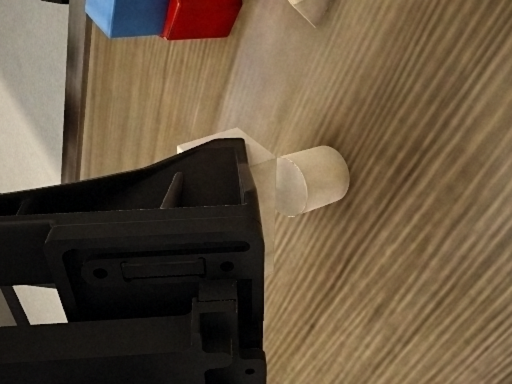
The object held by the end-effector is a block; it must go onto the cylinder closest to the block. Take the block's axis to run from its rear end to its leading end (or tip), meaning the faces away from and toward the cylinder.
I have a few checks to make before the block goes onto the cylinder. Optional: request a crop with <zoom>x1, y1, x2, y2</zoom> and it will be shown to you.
<zoom>130, 70, 370, 310</zoom>
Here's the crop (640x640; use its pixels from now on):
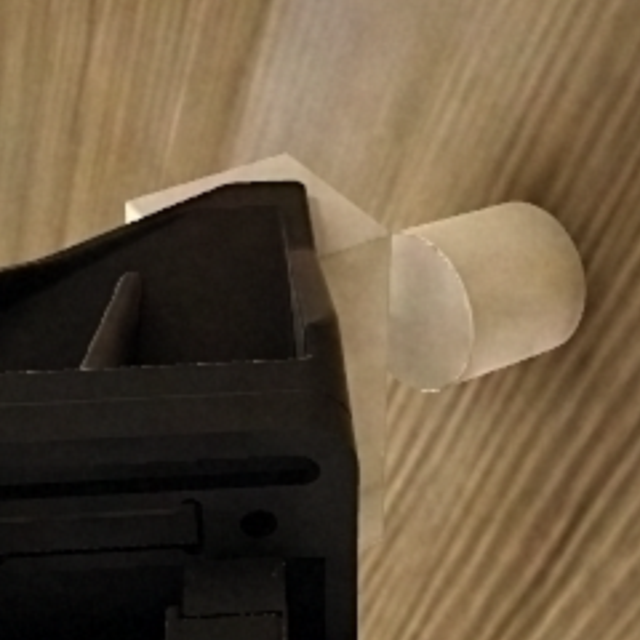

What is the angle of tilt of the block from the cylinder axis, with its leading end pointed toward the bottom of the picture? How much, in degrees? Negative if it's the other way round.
-3

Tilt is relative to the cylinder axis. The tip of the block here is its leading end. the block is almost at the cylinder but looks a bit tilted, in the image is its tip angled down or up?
its tip is angled up.

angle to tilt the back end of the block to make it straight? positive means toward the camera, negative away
+12°

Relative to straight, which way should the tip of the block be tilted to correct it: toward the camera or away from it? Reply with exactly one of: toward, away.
away

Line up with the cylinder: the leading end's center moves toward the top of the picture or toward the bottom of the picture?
Up

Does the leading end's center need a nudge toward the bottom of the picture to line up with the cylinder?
No

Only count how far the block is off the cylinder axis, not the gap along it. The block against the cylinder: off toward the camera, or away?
toward the camera

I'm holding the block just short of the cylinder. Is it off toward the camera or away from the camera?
It's off toward the camera.
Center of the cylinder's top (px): [411, 313]
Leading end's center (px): [336, 353]
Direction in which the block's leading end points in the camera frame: [0.84, -0.32, 0.44]
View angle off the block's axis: 64°
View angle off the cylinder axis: 49°
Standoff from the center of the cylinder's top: 20.1 mm
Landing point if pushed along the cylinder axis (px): [424, 324]
